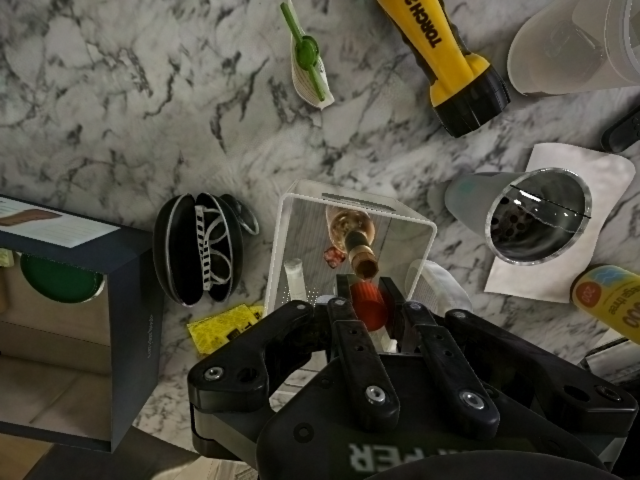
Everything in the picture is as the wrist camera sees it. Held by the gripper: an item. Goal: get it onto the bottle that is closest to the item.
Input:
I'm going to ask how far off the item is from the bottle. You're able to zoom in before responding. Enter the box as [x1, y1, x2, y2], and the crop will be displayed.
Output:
[300, 230, 400, 330]
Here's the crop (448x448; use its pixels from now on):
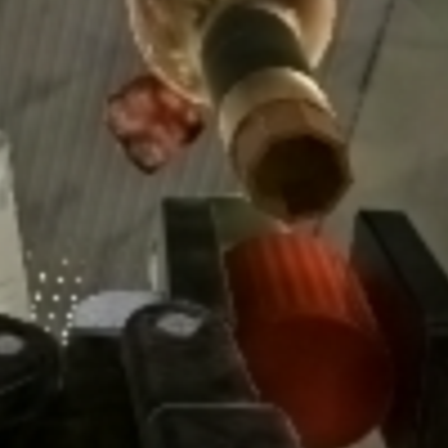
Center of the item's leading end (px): (280, 301)
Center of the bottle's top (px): (298, 176)
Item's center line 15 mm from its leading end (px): (298, 368)
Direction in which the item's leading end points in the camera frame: [0.00, -0.37, 0.93]
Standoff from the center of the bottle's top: 36.1 mm
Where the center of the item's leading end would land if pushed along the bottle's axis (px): (244, 181)

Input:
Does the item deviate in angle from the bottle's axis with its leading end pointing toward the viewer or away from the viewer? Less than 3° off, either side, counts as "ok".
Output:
ok
